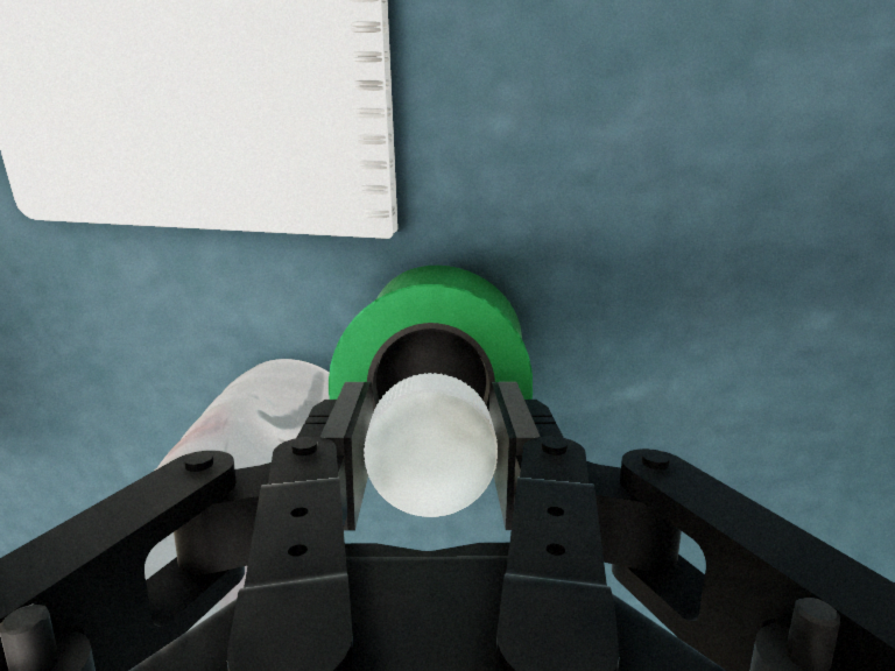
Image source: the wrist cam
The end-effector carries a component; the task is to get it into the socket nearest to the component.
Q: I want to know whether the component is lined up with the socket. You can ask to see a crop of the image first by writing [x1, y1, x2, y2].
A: [300, 260, 590, 550]
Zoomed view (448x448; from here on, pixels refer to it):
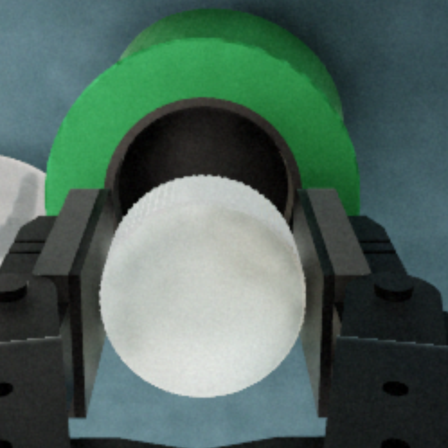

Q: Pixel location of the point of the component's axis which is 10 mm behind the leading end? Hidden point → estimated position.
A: [203, 286]

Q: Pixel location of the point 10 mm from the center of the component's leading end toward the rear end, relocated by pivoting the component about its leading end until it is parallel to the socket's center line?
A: [203, 281]

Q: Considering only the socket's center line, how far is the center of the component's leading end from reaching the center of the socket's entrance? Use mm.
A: Can't tell exactly when looking along the axis: roughly 14 to 32 mm. A look from the side would settle it.

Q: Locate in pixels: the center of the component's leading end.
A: [203, 266]

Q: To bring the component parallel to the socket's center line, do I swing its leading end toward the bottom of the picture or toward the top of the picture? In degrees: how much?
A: Down, 5°

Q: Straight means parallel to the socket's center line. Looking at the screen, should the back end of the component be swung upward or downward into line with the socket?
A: upward

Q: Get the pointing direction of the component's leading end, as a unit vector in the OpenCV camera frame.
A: [-0.02, -0.15, 0.99]

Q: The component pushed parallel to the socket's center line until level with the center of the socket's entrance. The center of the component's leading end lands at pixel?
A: [204, 244]

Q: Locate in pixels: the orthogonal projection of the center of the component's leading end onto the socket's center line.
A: [202, 213]

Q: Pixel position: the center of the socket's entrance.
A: [203, 196]

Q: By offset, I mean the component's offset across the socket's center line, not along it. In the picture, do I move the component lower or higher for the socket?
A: Move it higher in the picture.

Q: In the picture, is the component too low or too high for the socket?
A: It's too low in the picture.
